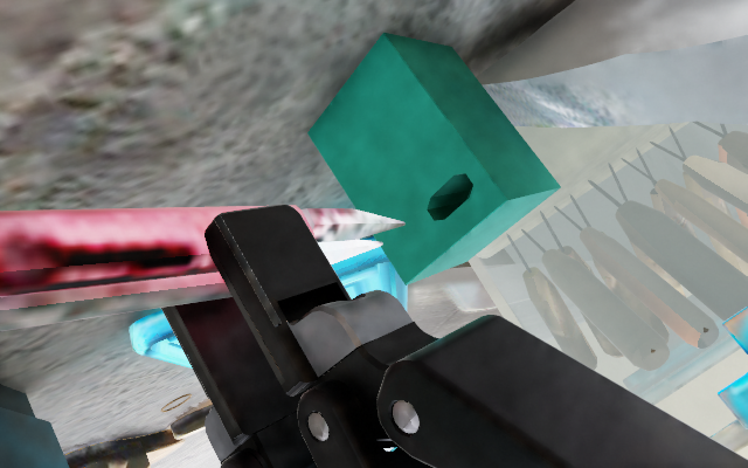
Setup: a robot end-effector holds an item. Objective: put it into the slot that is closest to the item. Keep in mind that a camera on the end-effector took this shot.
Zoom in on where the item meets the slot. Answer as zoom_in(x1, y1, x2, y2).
zoom_in(310, 50, 610, 350)
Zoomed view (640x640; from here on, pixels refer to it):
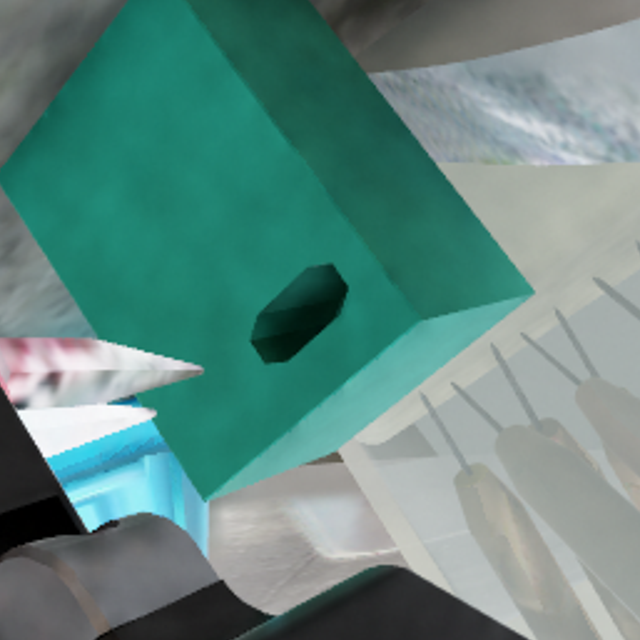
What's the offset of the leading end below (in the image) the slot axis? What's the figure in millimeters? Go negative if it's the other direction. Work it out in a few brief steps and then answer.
Leading end at [177, 392], slot at [297, 314]
Gap along the axis ≈ 45.0 mm
Pushed straight in, it lands at [334, 351]
Its miss has a component of 43.9 px down in the image
Scale that way ≈ 5.82 px/mm
Offset = 43.9 / 5.82 = 7.5 mm
Answer: 7.5
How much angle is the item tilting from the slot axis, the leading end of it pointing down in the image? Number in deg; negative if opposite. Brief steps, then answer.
Leading end at [177, 392]
30 mm back along its center line: [18, 404]
If it were straight, that would be at [30, 429]
The difference has a component of 27.5 px up in the image
At about 8.23 px/mm, that's 27.5 / 8.23 = 3.3 mm
Its rear end leans asin(3.3 / 30) = 6° that way, so its leading end points down in the image
Answer: 6
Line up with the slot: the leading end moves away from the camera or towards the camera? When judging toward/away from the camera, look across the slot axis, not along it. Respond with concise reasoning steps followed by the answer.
Leading end at [177, 392], slot at [297, 314]
Gap along the axis ≈ 45.0 mm
Pushed straight in, it lands at [334, 351]
Its miss has a component of 27.9 px towards the camera
Scale that way ≈ 5.05 px/mm
Offset = 27.9 / 5.05 = 5.5 mm
Answer: away
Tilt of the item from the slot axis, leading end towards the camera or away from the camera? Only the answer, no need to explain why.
towards
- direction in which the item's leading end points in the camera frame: [0.67, -0.05, 0.74]
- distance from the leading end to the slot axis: 9.3 mm
